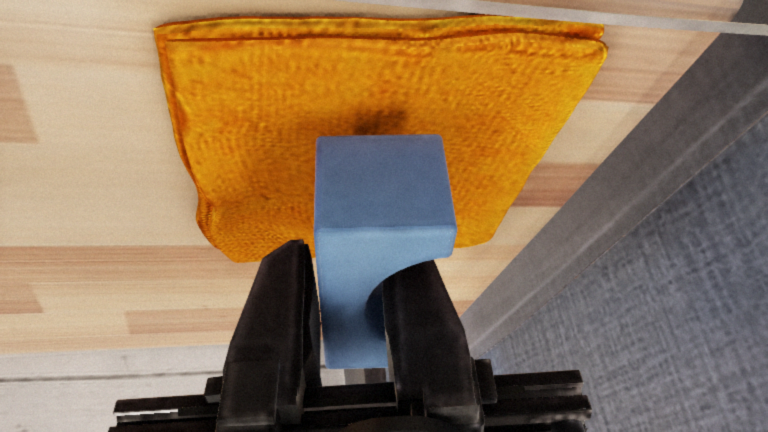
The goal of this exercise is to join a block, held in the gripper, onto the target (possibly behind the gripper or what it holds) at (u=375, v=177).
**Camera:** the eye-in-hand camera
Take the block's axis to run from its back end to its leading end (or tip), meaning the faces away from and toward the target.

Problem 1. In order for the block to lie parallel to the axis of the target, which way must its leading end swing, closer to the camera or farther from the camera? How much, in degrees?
12° closer
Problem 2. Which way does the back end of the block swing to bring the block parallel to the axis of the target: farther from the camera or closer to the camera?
farther
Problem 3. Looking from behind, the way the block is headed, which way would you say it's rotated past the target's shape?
Counterclockwise.
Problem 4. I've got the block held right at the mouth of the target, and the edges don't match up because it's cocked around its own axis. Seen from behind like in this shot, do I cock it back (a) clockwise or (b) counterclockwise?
a
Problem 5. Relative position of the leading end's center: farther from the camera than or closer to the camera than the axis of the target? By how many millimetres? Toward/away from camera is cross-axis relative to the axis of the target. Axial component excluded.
9 mm closer
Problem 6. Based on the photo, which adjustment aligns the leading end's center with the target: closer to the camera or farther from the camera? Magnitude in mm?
9 mm farther
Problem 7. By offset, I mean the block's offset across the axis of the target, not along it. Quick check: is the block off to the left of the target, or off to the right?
It's off to the left.
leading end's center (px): (376, 215)
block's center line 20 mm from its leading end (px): (380, 276)
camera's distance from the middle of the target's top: 18.9 cm
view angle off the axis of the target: 58°
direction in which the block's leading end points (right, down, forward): [-0.05, -0.76, 0.65]
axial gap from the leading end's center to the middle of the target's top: 17 mm
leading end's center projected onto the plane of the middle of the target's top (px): (369, 162)
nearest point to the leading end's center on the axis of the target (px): (383, 228)
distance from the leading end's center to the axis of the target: 9 mm
